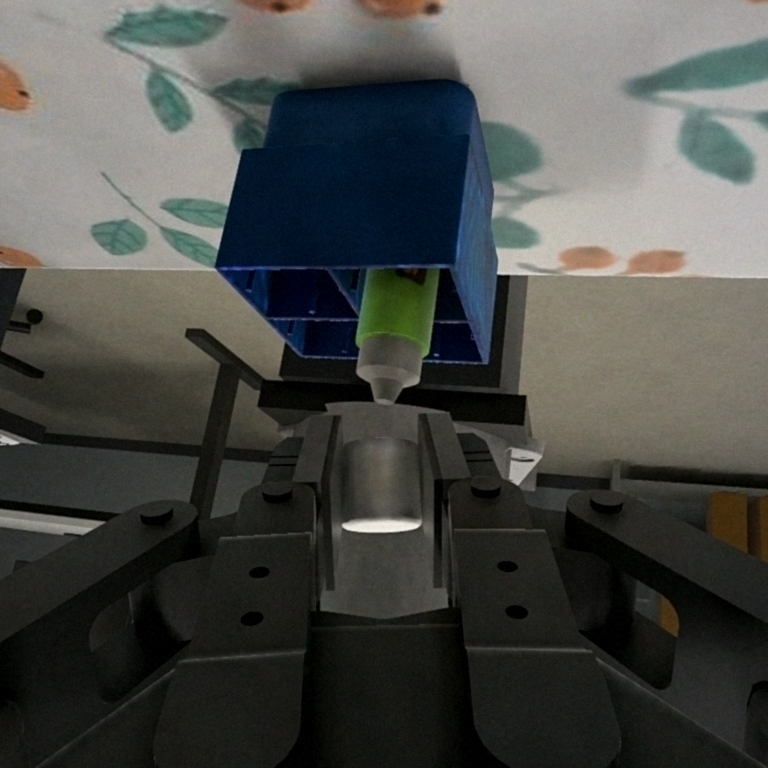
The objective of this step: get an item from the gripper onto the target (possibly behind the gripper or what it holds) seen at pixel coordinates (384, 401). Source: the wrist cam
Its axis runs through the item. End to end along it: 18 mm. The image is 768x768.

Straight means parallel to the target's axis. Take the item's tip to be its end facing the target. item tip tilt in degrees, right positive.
-9
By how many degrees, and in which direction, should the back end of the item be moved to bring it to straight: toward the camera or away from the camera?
2°, away from the camera
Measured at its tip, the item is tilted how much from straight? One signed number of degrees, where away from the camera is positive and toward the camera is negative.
+2°
